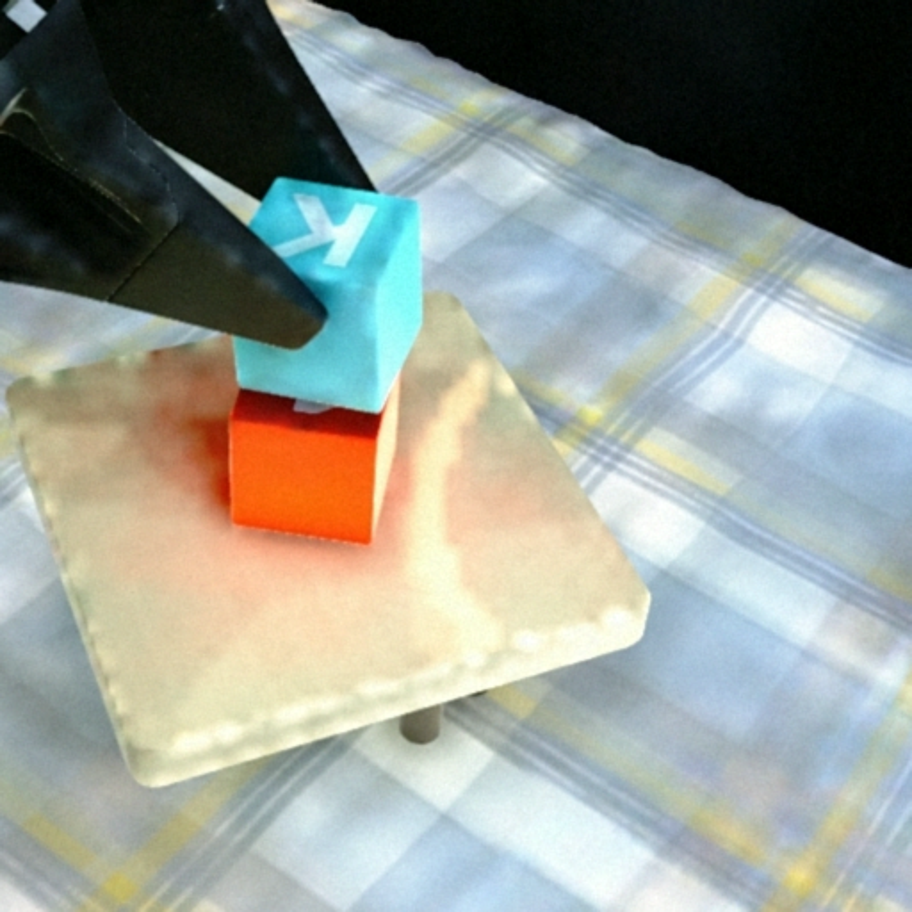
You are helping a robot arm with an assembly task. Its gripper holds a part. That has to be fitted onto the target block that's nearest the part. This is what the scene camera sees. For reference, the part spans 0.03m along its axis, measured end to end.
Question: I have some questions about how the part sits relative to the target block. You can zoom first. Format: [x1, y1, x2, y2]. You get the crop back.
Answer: [130, 160, 530, 560]
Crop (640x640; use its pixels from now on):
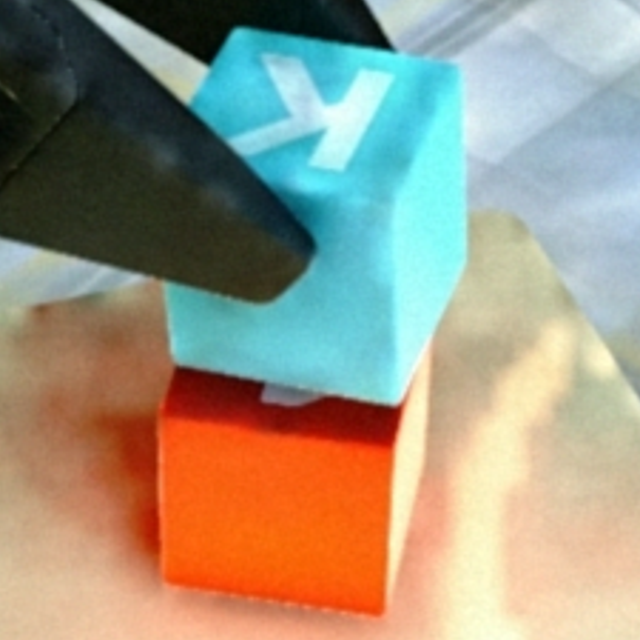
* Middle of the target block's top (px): [299, 352]
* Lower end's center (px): [322, 312]
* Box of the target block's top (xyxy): [155, 259, 435, 450]
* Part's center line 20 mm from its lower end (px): [313, 183]
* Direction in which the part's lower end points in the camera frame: [0.00, 0.73, 0.69]
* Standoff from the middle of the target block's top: 4.0 mm
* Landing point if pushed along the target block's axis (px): [321, 336]
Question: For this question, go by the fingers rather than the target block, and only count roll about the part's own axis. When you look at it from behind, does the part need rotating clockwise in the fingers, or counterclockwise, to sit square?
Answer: clockwise
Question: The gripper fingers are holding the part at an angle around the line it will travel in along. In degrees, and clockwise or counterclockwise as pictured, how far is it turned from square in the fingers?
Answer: 2 degrees, counterclockwise
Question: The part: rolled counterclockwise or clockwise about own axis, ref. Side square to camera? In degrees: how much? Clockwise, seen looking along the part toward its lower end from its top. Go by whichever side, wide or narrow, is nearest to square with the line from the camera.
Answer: Clockwise, 21 deg
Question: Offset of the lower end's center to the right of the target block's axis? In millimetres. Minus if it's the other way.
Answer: 2.8
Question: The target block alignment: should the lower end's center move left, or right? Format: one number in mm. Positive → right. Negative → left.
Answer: -2.8
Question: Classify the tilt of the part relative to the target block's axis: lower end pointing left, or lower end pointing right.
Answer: Right
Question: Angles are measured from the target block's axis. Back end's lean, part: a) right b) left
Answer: b
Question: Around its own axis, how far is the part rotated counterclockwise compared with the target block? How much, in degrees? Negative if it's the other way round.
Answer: -8
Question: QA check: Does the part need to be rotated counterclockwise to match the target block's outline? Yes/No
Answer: Yes
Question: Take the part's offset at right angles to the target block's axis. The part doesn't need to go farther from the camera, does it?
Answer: No, it doesn't.
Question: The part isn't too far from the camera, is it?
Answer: Yes, it is.
